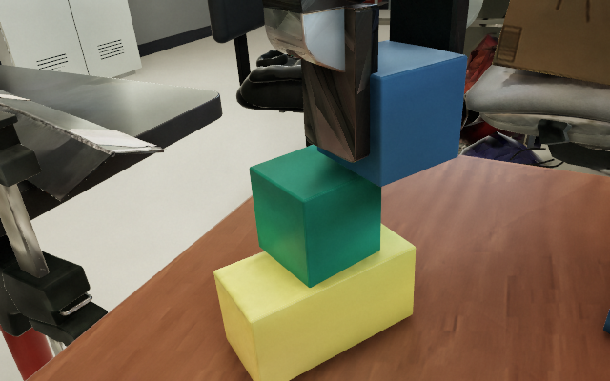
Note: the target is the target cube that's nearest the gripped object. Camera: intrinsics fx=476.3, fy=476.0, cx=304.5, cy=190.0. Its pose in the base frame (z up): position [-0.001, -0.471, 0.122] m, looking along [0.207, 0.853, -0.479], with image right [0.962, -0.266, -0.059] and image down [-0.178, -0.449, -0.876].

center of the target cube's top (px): [314, 167]
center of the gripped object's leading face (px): [385, 154]
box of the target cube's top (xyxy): [247, 140, 383, 201]
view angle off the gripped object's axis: 65°
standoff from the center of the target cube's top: 0.30 cm
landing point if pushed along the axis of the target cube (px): [385, 163]
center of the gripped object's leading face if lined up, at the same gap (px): [313, 158]
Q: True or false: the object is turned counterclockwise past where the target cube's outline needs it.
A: False
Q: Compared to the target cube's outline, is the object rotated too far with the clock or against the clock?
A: with
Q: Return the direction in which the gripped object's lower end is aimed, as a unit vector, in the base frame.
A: [0.01, 0.01, -1.00]
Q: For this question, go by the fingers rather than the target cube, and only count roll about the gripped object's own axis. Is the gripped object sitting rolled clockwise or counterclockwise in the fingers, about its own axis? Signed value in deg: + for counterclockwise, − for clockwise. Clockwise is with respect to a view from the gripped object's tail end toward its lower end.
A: -6
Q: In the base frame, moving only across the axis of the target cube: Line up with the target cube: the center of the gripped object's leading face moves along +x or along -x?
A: -x
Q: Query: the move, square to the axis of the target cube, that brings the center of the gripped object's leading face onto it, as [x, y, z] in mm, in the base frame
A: [-20.3, 5.9, 0.0]
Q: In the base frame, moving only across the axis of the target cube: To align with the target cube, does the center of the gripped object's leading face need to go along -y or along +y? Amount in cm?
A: +y, 0.59 cm
